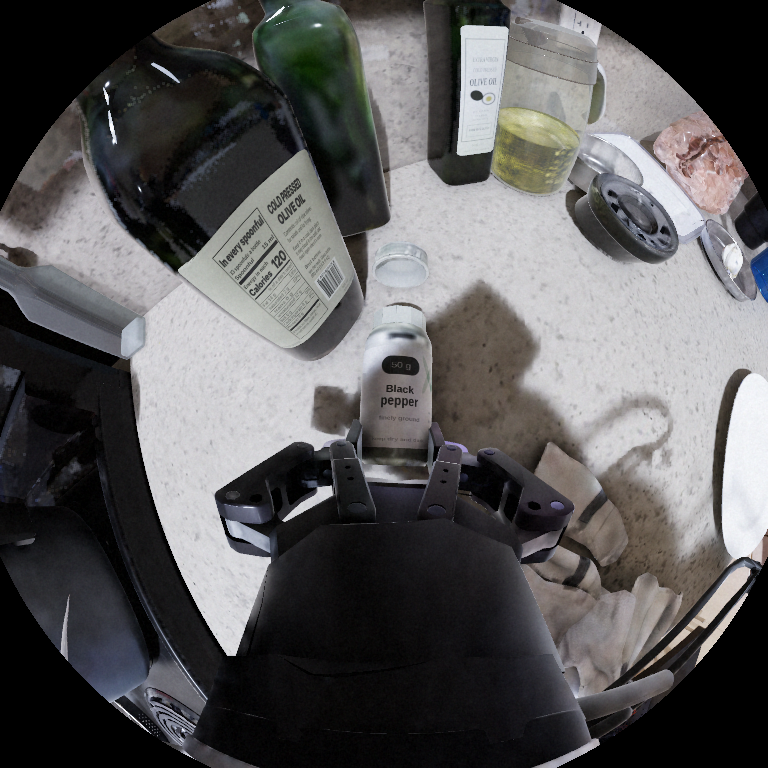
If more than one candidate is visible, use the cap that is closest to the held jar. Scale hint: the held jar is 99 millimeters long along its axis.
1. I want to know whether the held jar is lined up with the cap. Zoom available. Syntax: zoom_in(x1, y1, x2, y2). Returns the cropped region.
zoom_in(220, 200, 580, 560)
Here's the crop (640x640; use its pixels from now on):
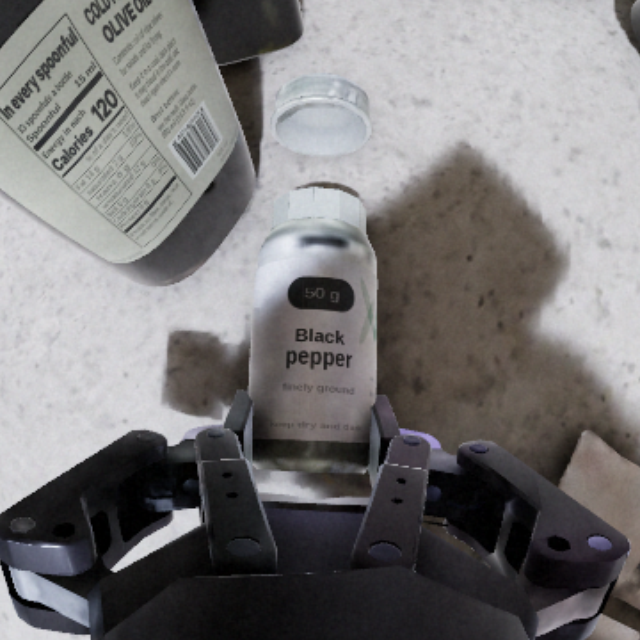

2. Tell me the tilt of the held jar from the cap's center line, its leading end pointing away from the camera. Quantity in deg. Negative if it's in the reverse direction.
1

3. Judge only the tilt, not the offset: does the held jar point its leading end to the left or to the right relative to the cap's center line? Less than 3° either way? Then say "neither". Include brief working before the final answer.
Leading end at (318, 211)
50 mm back along its center line: (314, 334)
If it were straight, that would be at (313, 334)
The difference has a component of 1.0 px to the right
At about 2.77 px/mm, that's 1.0 / 2.77 = 0.4 mm
Its tail end leans asin(0.4 / 50) = 0° that way
Answer: neither

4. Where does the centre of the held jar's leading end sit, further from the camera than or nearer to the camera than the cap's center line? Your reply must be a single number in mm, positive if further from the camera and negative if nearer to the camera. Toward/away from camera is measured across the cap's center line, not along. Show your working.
Leading end at (318, 211), cap at (321, 129)
Gap along the axis ≈ 36.6 mm
Pushed straight in, it lands at (321, 135)
Its miss has a component of 6.1 px further from the camera
Scale that way ≈ 1.37 px/mm
Offset = 6.1 / 1.37 = 4.5 mm
Answer: 4.5
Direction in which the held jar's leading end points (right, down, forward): [0.05, -0.96, 0.26]
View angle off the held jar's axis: 62°
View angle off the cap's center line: 54°
